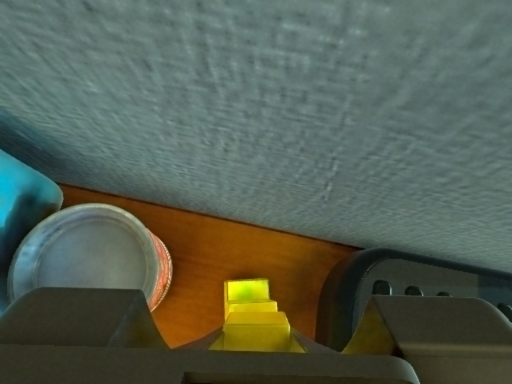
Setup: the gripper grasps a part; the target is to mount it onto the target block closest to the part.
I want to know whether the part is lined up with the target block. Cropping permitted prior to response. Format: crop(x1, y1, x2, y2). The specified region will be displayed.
crop(190, 254, 320, 384)
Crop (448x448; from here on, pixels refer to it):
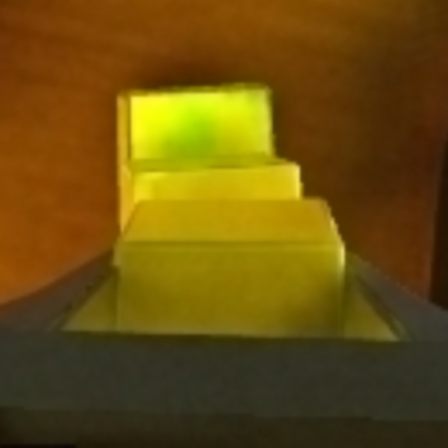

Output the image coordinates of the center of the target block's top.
[221, 265]

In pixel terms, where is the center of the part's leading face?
[232, 297]

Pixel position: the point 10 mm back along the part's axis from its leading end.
[231, 317]

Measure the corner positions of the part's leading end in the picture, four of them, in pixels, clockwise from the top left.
[135, 197], [328, 197], [332, 401], [132, 400]

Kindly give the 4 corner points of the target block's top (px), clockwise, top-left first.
[131, 171], [300, 160], [313, 360], [136, 378]

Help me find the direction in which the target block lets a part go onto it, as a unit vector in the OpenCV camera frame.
[-0.16, 0.27, 0.95]

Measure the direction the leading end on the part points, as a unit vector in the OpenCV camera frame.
[0.01, 0.19, 0.98]

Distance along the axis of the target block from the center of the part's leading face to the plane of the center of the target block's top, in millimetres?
Can't tell exactly when looking along the axis: probably 8 to 29 mm. A side view would help.

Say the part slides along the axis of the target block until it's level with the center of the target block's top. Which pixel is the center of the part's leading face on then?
[217, 280]

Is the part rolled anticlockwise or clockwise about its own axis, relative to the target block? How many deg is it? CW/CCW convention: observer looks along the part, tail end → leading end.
2.5° clockwise

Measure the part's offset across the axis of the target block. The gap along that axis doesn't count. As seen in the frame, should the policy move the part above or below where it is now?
Above

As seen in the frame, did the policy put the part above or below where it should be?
Below

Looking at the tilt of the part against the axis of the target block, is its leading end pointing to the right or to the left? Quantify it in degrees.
10.0° right

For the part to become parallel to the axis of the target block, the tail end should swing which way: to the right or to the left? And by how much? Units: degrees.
10.0° right

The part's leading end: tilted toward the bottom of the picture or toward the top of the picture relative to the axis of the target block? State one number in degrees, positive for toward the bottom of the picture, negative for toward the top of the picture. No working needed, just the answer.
-4.9

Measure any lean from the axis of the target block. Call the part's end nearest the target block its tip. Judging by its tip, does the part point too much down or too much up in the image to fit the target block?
up

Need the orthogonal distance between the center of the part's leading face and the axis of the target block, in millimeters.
2
